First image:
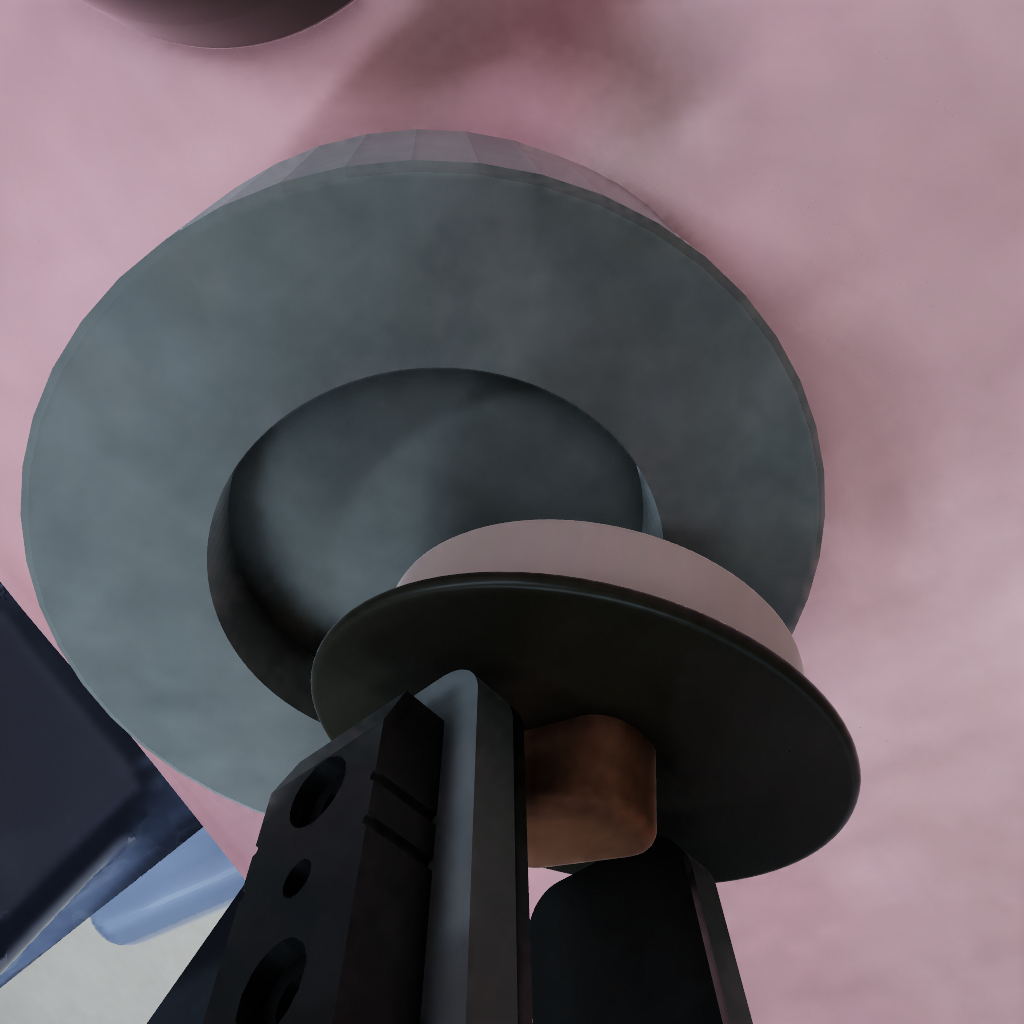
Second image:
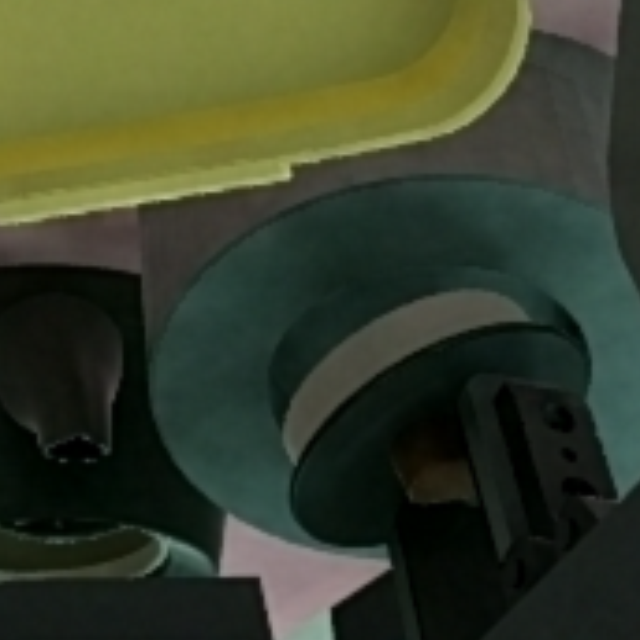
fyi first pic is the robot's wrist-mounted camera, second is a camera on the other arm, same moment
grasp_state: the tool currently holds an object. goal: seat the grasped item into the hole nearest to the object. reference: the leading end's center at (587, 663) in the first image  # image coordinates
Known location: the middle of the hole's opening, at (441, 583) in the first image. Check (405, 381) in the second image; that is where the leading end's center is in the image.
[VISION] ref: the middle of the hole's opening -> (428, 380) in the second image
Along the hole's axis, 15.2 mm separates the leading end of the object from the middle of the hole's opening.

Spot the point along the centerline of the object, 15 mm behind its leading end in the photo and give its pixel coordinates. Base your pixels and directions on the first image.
(564, 774)
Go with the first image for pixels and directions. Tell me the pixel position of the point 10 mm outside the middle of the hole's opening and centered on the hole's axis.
(442, 628)
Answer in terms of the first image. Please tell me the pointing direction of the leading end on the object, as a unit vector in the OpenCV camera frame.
[0.23, -0.69, 0.69]
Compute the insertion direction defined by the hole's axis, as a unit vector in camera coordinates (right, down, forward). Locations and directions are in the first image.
[-0.08, -0.50, 0.86]
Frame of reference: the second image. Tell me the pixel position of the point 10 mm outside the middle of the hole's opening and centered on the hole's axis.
(435, 420)
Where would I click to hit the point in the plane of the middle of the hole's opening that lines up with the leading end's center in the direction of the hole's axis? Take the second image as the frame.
(394, 320)
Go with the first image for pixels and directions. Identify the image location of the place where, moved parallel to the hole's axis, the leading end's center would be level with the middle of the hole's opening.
(569, 591)
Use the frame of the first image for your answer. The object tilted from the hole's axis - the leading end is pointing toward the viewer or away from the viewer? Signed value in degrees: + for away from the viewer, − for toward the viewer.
-13
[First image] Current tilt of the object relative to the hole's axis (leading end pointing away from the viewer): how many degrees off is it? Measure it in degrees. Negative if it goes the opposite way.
-13
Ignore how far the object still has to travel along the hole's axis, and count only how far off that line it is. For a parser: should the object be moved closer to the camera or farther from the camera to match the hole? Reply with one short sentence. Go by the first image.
It should be moved closer to the camera.
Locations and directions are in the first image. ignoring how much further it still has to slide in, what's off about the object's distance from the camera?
it's too far
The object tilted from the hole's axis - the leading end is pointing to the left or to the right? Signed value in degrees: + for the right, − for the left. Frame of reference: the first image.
19
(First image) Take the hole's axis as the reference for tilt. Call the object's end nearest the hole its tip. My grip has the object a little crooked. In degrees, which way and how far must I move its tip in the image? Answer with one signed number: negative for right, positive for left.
19°
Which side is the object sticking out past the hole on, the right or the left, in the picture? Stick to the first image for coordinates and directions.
right
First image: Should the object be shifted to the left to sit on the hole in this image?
Yes
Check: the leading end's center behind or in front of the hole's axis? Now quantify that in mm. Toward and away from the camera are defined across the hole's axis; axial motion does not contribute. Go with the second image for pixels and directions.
in front, 17.1 mm
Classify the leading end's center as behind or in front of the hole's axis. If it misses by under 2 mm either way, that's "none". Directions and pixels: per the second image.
in front
